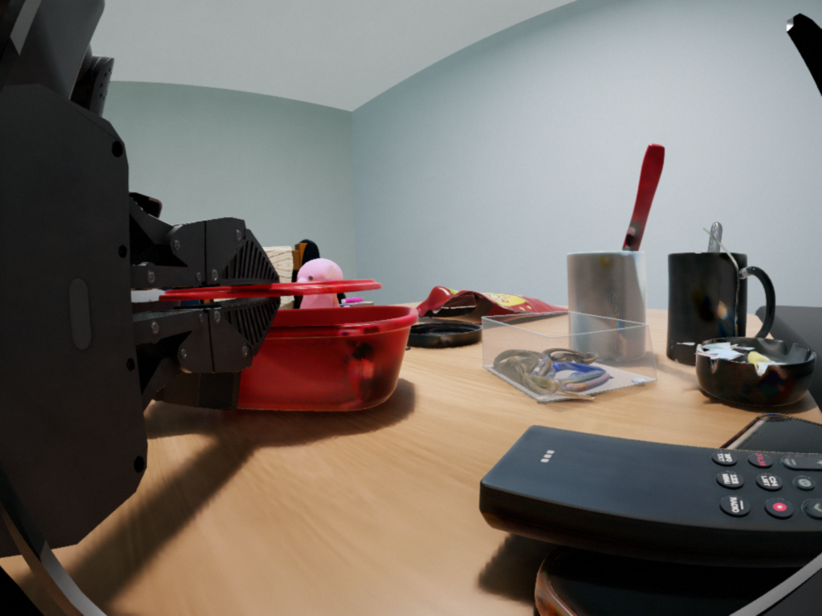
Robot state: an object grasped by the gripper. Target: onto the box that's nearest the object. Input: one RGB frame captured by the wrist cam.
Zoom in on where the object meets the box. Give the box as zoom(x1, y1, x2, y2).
zoom(0, 80, 470, 550)
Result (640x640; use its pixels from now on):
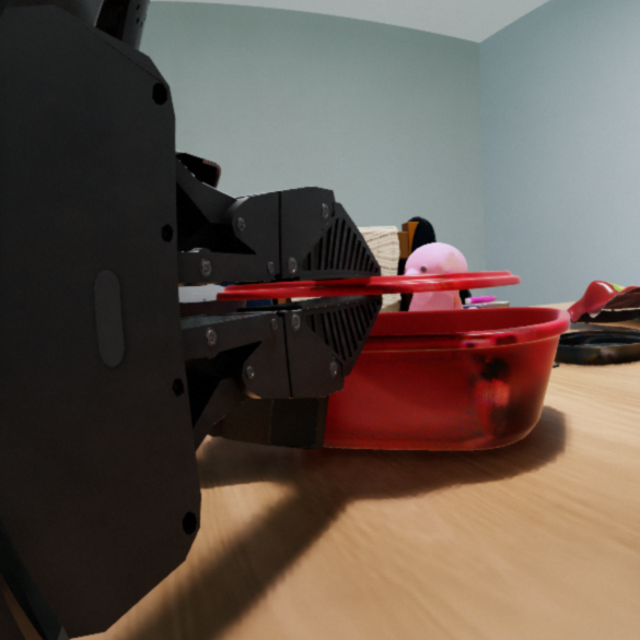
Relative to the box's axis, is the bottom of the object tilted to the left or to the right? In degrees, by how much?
1° left
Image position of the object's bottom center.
(364, 290)
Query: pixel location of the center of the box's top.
(410, 320)
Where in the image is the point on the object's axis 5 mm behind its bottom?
(363, 280)
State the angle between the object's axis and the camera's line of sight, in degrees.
89
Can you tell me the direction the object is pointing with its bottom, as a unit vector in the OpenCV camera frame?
[0.03, 1.00, 0.08]
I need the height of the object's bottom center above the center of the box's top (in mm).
16.7
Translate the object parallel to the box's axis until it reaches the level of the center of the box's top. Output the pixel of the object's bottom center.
(366, 323)
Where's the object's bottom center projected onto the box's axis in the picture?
(408, 287)
